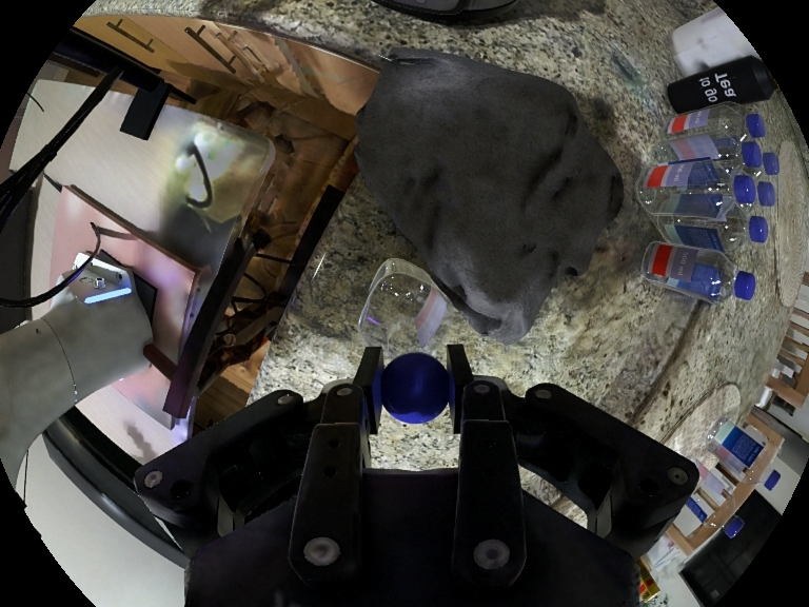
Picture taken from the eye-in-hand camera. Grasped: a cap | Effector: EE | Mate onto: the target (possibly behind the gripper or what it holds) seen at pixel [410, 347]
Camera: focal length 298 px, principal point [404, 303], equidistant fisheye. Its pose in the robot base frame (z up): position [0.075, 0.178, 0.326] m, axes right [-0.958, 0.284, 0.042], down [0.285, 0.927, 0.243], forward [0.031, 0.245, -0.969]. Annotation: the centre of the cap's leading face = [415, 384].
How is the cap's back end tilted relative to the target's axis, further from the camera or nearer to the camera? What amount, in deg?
nearer, 23°
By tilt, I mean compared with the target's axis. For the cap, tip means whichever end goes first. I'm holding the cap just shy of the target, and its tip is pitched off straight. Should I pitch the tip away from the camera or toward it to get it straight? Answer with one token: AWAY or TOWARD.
TOWARD
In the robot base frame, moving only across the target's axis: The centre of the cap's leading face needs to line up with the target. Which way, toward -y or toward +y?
-y
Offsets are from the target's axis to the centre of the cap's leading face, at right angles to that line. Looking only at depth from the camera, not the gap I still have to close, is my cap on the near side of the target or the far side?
It's on the far side.
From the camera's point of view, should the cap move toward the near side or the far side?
Toward the near side.
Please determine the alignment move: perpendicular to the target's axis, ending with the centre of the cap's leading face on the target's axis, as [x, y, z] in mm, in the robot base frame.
[-1.3, -6.1, 0.0]
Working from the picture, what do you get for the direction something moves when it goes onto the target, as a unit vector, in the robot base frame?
[0.00, 0.00, -1.00]
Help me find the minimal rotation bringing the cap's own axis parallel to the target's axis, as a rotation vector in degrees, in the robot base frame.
[-23, 2, 0]
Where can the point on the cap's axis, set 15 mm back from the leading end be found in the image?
[415, 388]
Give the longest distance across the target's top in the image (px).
46 px
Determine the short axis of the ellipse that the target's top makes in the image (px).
42 px
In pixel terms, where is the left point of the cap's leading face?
[382, 388]
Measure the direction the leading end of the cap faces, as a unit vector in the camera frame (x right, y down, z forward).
[0.03, 0.14, 0.99]
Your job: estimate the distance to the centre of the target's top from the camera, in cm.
16.6 cm
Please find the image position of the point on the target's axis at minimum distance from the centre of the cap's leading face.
[414, 372]
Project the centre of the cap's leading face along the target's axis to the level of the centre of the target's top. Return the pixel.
[411, 358]
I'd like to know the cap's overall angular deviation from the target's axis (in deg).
23°
